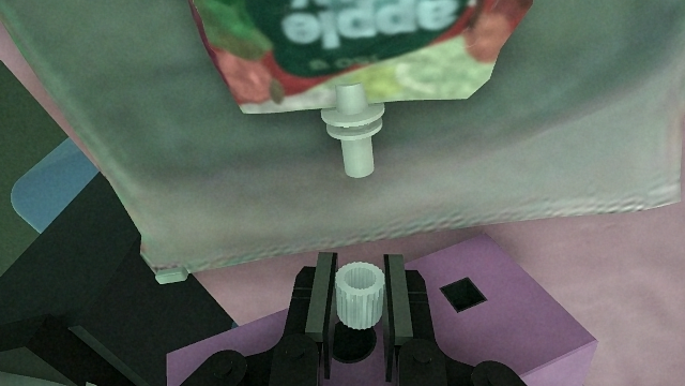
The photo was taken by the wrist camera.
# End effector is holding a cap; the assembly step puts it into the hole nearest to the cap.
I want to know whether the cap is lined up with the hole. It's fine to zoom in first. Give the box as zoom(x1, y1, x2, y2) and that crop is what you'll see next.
zoom(310, 266, 430, 386)
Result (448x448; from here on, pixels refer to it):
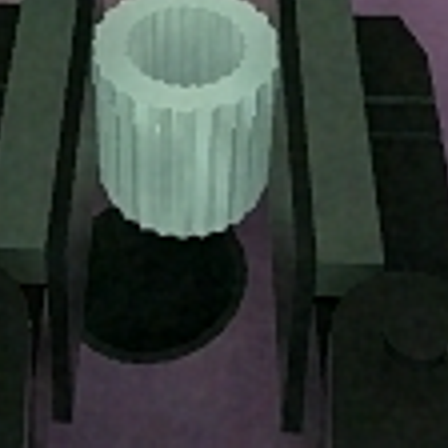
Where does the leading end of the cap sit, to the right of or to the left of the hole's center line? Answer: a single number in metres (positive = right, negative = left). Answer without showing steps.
0.0049
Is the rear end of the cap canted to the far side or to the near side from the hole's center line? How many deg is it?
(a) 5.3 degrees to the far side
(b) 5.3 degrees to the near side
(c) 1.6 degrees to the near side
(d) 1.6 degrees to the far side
a
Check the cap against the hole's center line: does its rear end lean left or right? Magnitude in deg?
8.3 degrees right
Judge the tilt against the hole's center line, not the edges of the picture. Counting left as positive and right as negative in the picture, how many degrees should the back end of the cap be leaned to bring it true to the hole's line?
8.3°
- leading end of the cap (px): [183, 182]
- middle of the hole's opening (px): [151, 275]
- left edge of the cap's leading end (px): [102, 190]
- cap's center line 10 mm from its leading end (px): [184, 104]
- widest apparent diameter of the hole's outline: 170 px
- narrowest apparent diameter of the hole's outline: 146 px
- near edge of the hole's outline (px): [164, 351]
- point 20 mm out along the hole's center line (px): [124, 149]
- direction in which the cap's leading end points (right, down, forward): [0.01, 0.87, 0.49]
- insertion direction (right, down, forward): [0.14, 0.80, 0.58]
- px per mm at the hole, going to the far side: 8.5
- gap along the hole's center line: 0.0147 m
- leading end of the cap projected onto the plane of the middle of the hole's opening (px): [199, 273]
